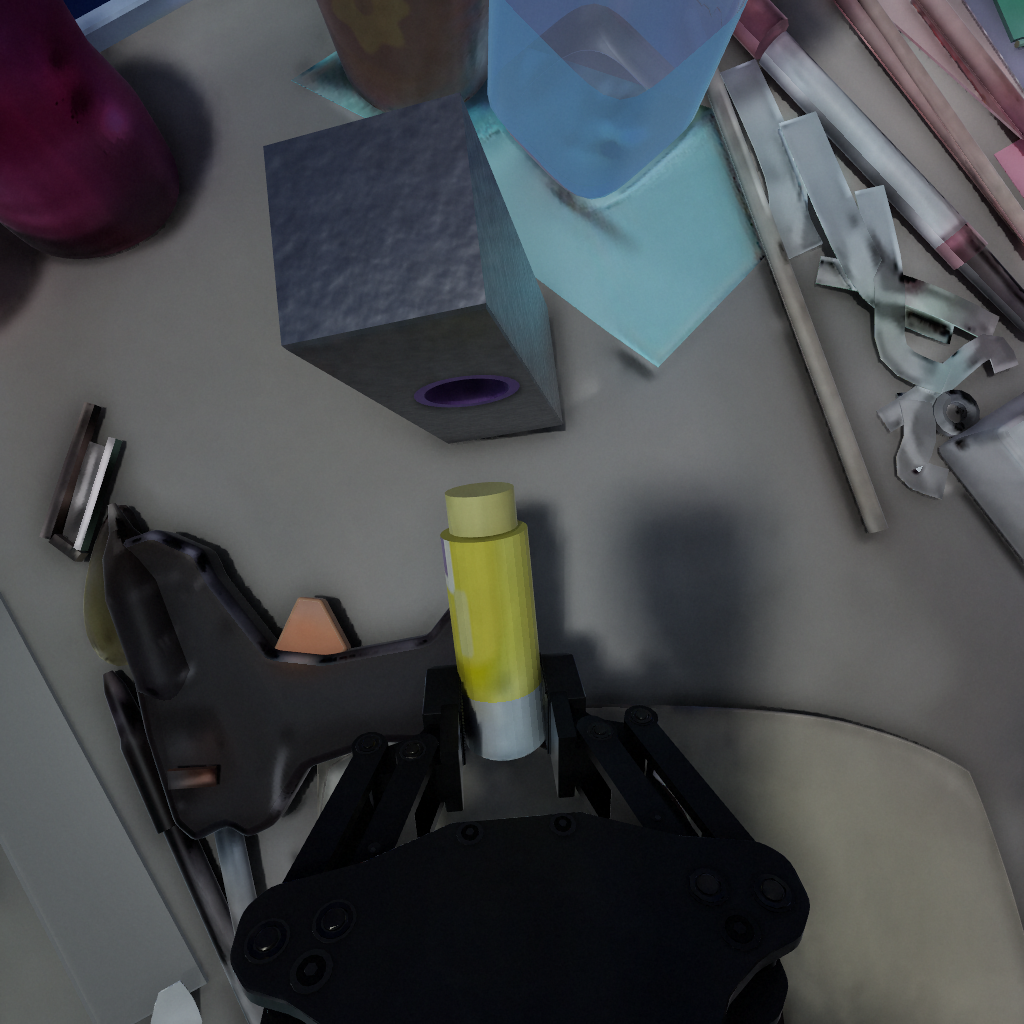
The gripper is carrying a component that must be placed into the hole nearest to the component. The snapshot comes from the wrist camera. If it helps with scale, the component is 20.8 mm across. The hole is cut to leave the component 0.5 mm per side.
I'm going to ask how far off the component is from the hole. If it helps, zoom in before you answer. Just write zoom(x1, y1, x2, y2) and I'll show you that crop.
zoom(110, 240, 680, 810)
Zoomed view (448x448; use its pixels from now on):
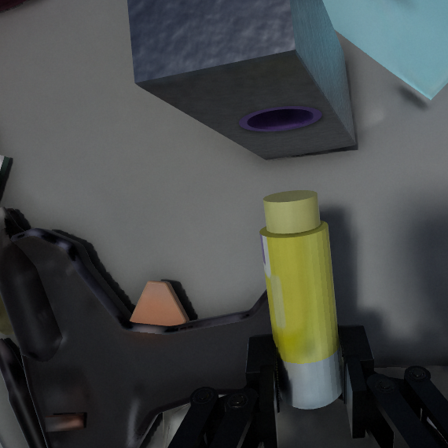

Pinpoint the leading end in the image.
(290, 195)

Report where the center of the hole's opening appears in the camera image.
(280, 119)

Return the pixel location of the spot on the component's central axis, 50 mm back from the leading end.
(307, 348)

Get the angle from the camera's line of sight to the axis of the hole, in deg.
74 deg

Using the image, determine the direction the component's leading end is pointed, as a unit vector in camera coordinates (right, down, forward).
[-0.10, -0.97, -0.23]

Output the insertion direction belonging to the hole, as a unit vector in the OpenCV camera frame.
[-0.12, -0.99, 0.10]

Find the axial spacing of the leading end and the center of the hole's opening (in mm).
26.5 mm

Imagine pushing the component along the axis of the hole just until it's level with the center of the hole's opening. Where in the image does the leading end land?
(279, 109)

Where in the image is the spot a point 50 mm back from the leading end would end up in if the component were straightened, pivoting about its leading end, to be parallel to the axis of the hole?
(310, 367)

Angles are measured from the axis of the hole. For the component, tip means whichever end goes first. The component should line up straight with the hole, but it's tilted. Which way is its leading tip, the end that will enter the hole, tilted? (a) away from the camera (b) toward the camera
b

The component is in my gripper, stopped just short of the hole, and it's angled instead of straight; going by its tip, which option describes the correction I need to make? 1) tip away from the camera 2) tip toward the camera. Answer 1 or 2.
1

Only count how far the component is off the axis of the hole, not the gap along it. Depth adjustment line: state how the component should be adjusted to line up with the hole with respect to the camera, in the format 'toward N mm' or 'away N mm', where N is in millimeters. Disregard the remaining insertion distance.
away 10.8 mm

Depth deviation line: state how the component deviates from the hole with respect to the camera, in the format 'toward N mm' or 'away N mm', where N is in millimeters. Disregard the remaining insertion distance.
toward 10.8 mm
